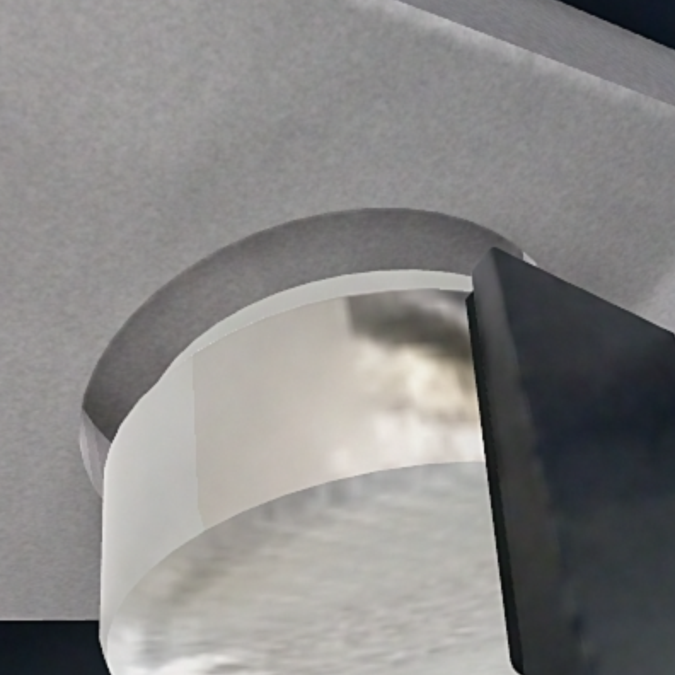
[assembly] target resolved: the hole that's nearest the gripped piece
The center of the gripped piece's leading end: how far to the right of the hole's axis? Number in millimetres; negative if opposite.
3.9

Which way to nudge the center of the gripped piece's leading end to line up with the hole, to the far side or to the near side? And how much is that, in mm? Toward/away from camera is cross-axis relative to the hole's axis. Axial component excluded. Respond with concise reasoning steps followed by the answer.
Leading end at (377, 436), hole at (338, 410)
Gap along the axis ≈ 11.3 mm
Pushed straight in, it lands at (354, 379)
Its miss has a component of 23.4 px to the near side
Scale that way ≈ 4.55 px/mm
Offset = 23.4 / 4.55 = 5.1 mm
So: Far side, 5.1 mm

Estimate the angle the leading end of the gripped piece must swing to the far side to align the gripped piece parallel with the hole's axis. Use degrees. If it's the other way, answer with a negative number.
1

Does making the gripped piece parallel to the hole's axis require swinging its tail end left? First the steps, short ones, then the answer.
Leading end at (377, 436)
30 mm back along its center line: (409, 635)
If it were straight, that would be at (449, 620)
The difference has a component of 42.4 px left
At about 8.46 px/mm, that's 42.4 / 8.46 = 5.0 mm
Its tail end leans asin(5.0 / 30) = 10° that way, so its leading end points right
So: No
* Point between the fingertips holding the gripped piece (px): (387, 513)
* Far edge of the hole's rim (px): (388, 536)
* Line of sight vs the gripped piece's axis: 53 degrees
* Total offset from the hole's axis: 6.4 mm
